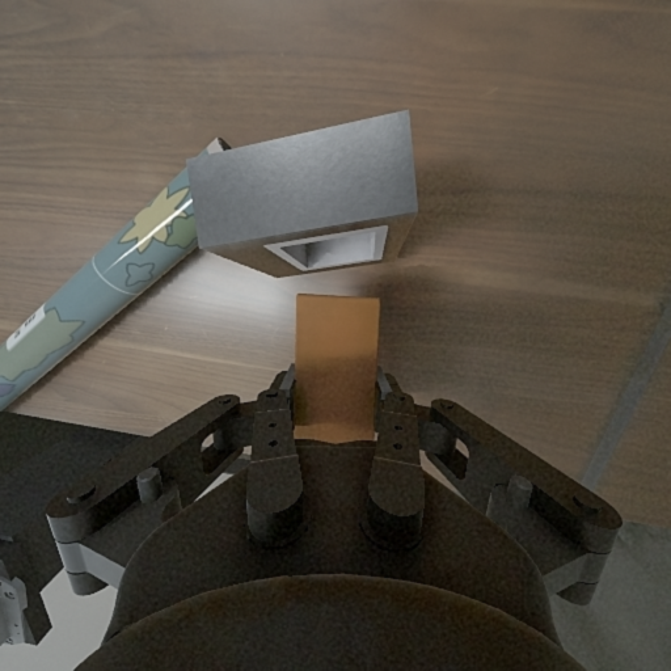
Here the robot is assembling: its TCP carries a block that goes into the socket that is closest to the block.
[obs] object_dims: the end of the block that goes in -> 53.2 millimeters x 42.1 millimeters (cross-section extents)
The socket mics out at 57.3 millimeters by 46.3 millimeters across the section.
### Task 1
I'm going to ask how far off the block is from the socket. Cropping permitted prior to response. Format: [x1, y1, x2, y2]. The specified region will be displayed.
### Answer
[130, 140, 500, 510]
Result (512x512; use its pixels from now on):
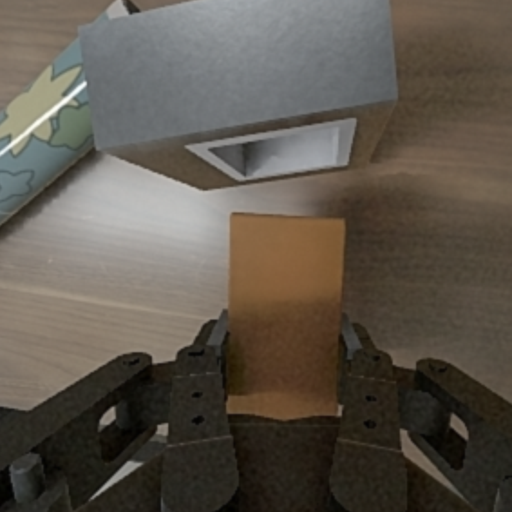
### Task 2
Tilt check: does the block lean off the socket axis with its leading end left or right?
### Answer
Right
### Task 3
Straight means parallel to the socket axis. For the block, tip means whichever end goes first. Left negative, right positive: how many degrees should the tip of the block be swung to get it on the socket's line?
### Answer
-10.2°
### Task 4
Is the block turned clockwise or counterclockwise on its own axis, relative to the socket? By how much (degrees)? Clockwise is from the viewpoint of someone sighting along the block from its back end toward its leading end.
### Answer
Clockwise, 7.5°
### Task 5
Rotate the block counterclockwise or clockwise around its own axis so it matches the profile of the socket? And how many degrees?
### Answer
Counterclockwise, 7.5°
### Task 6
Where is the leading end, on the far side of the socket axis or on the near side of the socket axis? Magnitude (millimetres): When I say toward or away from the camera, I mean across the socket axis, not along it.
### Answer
Unclear from this view: probably between 4.0 mm to the near side and 10.0 mm to the far side. A closer look or another angle would help.
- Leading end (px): x=287, y=219
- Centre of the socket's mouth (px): x=282, y=157
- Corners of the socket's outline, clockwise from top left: x=205, y=148, x=339, y=127, x=336, y=163, x=245, y=177
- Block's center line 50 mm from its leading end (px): x=280, y=334
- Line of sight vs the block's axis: 86.6°
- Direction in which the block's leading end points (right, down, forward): [0.06, -0.99, -0.08]
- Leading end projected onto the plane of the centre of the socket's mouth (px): x=280, y=158
